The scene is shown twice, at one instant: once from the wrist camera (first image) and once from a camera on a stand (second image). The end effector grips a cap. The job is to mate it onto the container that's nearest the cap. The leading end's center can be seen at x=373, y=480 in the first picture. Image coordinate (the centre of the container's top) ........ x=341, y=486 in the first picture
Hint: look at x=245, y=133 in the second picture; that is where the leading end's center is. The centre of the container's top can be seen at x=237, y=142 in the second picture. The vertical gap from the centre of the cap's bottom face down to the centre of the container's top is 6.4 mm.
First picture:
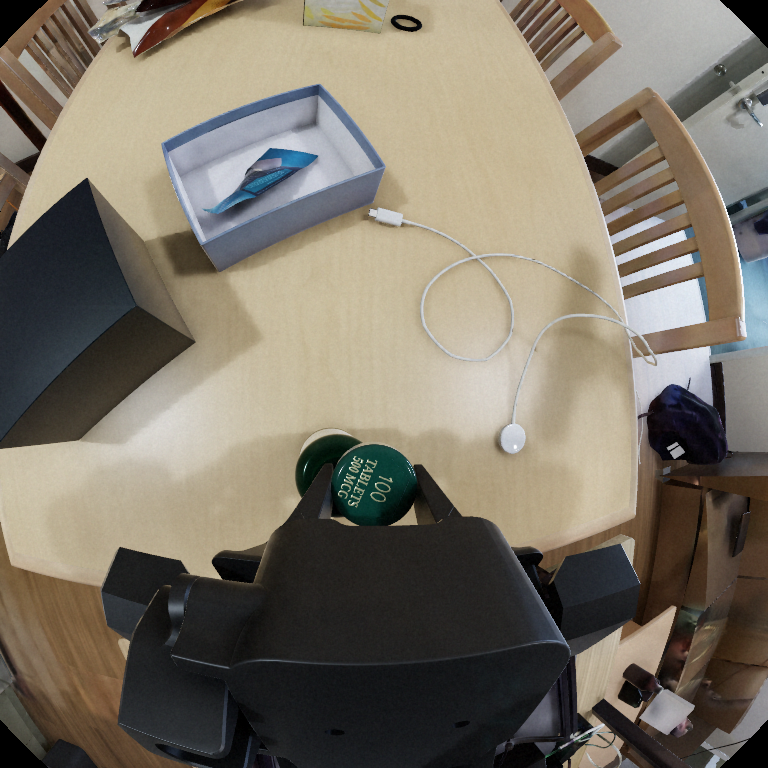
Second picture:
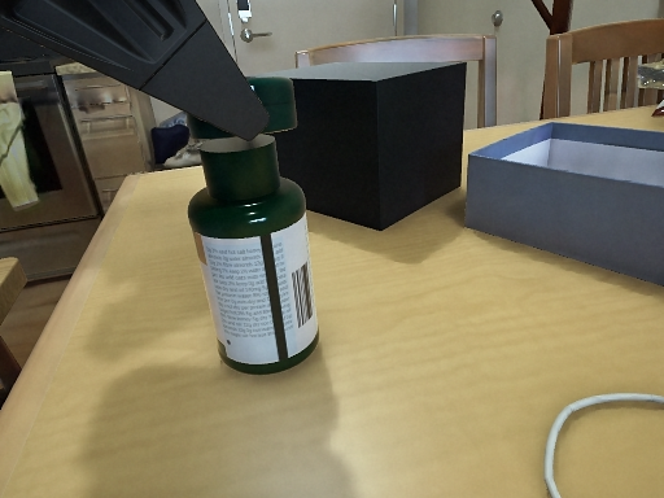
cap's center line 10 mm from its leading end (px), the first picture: x=373, y=484
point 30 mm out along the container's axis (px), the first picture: x=347, y=500
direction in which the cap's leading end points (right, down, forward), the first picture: [-0.07, 0.07, 1.00]
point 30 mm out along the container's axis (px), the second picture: x=224, y=64
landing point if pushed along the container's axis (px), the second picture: x=248, y=149
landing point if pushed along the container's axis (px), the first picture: x=370, y=477
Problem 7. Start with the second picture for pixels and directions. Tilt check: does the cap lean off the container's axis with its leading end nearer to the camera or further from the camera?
nearer
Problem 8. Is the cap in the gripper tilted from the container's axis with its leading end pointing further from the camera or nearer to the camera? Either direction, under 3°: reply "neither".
nearer
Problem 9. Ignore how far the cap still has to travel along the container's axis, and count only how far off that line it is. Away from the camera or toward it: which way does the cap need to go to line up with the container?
away
